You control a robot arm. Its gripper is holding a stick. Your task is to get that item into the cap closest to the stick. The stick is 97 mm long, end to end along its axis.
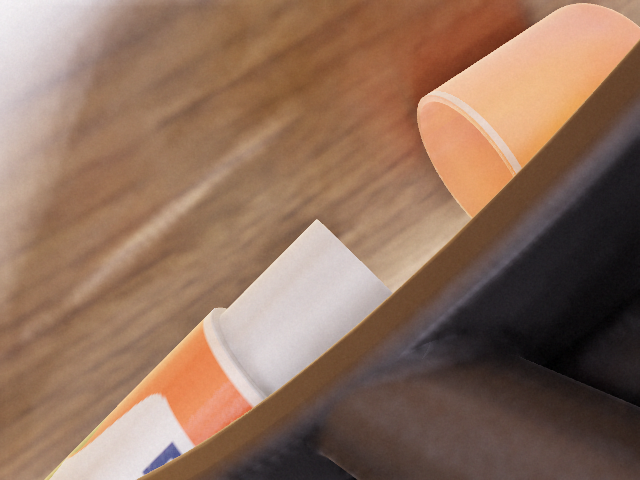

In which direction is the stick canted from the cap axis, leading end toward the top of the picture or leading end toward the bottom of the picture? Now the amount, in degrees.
up, 11°

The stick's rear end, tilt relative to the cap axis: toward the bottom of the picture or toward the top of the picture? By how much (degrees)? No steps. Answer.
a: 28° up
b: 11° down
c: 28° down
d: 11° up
b

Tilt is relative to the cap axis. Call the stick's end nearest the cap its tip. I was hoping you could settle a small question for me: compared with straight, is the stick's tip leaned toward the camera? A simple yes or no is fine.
Yes

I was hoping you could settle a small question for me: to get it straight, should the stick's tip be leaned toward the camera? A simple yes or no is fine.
No

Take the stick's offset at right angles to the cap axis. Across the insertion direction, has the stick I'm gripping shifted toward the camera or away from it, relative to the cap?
It has shifted toward the camera.

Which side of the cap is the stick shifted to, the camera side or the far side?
The camera side, 8 mm.

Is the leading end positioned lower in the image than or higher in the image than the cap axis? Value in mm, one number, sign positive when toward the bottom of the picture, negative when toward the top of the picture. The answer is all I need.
5
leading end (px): (381, 282)
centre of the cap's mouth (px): (471, 175)
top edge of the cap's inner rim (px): (421, 107)
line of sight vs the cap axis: 71°
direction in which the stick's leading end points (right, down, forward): [0.70, -0.71, -0.02]
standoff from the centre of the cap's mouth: 21 mm
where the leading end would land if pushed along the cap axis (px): (509, 195)
